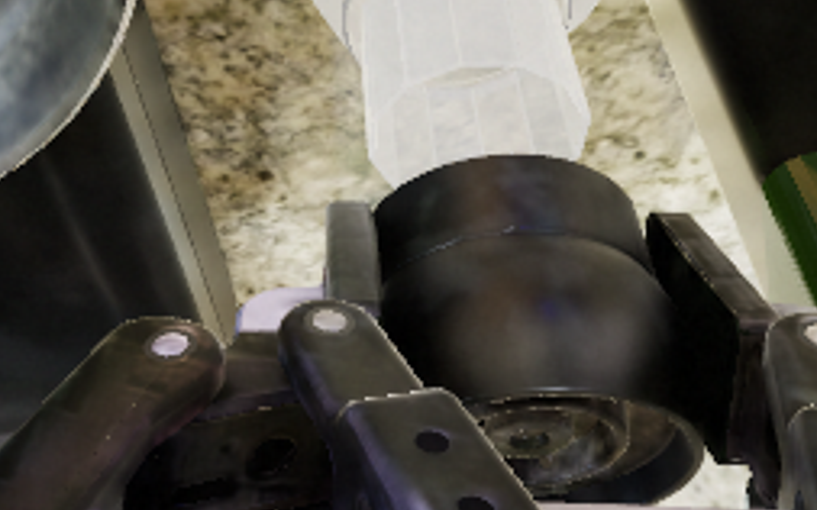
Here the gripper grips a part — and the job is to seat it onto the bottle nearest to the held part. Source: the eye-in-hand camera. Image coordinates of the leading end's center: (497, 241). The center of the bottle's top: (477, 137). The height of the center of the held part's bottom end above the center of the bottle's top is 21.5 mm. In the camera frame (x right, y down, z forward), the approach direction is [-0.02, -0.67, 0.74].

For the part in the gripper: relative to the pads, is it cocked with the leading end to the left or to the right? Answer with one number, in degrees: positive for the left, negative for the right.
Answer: 1
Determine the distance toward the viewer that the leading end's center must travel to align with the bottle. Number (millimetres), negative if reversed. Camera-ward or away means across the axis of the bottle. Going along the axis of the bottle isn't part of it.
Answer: 2.2
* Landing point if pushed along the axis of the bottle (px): (480, 145)
